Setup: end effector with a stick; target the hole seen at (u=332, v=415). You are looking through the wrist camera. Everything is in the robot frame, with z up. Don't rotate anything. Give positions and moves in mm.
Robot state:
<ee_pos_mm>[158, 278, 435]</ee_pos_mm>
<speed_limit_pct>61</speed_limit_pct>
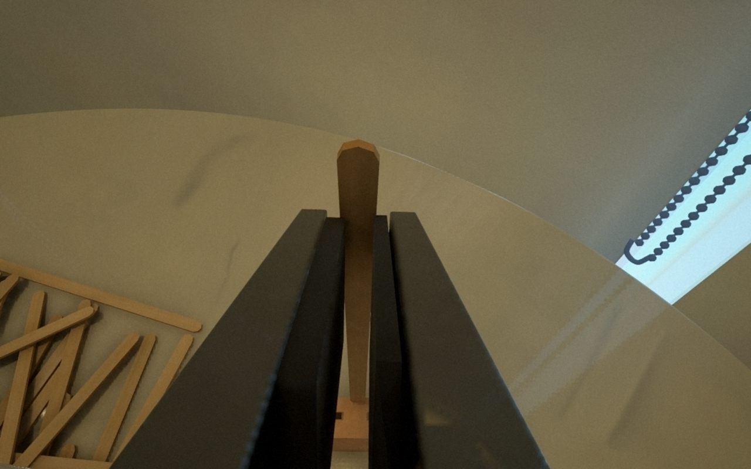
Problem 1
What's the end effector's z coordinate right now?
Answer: 435

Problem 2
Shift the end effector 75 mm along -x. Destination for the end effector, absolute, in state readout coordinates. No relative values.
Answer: [83, 278, 435]
